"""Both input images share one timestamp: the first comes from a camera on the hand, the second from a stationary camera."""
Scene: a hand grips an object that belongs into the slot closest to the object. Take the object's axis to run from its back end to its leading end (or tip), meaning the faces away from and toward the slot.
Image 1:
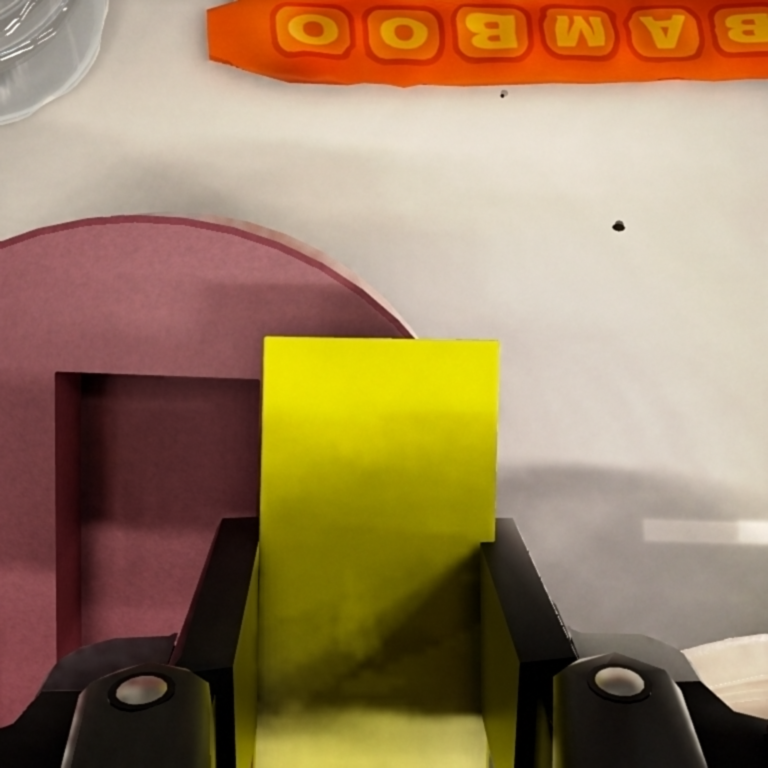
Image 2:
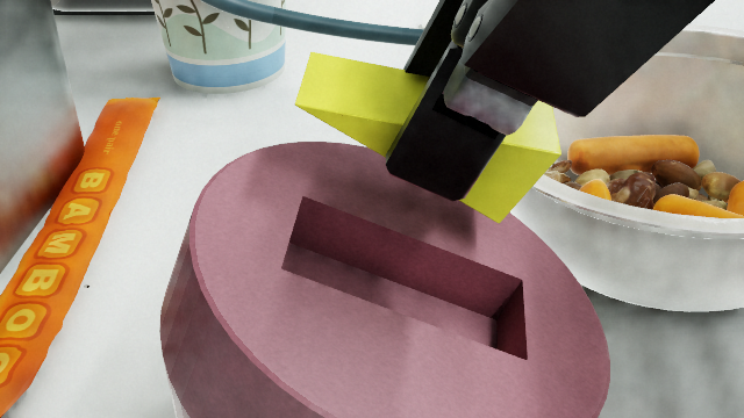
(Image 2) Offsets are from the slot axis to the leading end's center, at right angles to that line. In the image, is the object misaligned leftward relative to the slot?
Yes
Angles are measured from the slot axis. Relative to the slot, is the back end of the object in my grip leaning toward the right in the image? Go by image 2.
Yes
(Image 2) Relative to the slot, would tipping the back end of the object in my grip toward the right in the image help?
No
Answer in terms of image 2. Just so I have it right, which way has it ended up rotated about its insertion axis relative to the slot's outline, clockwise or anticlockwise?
Anticlockwise
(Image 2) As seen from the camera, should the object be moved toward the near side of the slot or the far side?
near
